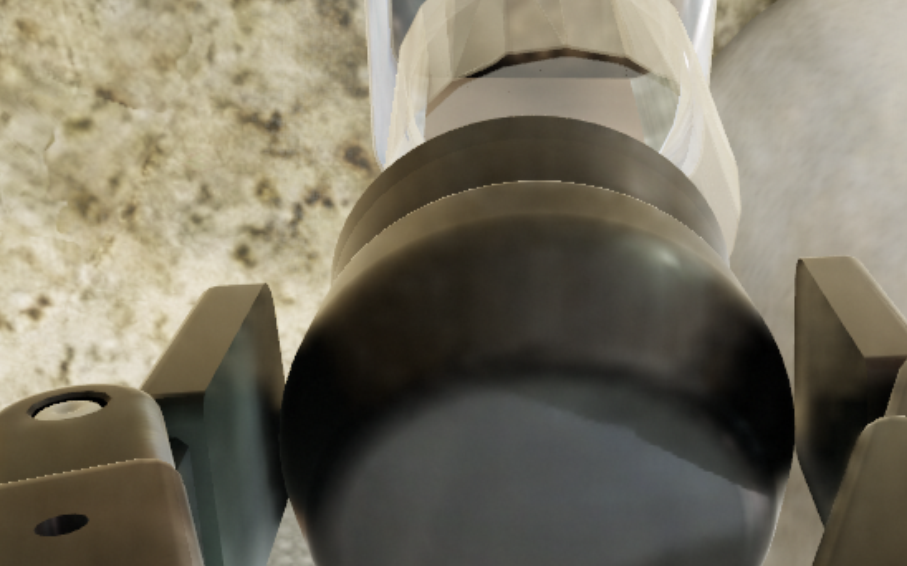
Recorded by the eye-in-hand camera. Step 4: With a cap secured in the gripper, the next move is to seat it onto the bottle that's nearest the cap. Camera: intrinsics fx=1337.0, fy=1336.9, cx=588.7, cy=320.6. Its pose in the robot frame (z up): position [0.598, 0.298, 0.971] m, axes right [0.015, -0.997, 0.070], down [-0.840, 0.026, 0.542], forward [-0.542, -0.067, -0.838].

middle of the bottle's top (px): (562, 225)
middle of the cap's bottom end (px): (532, 294)
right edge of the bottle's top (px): (739, 210)
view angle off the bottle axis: 29°
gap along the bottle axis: 5.5 mm
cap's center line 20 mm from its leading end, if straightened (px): (538, 392)
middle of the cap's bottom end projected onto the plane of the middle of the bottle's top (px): (530, 270)
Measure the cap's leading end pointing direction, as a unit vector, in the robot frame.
[0.04, -0.01, -1.00]
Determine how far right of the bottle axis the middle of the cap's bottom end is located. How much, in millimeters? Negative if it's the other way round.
-4.3
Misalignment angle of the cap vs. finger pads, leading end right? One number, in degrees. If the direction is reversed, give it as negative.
0
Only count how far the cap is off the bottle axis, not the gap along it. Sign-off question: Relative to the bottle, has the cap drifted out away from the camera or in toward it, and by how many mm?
Out away from the camera, 5.9 mm
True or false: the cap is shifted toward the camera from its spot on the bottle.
False
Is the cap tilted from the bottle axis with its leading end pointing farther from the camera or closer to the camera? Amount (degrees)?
2° closer
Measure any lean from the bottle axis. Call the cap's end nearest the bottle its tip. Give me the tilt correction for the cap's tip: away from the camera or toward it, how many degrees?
Away from the camera, 2°
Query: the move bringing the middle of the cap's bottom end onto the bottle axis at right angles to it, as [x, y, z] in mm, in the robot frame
[6.2, -3.9, 0.0]
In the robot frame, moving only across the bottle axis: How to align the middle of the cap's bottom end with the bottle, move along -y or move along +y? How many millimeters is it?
3.9 mm -y
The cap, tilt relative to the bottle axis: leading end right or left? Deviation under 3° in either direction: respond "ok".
ok
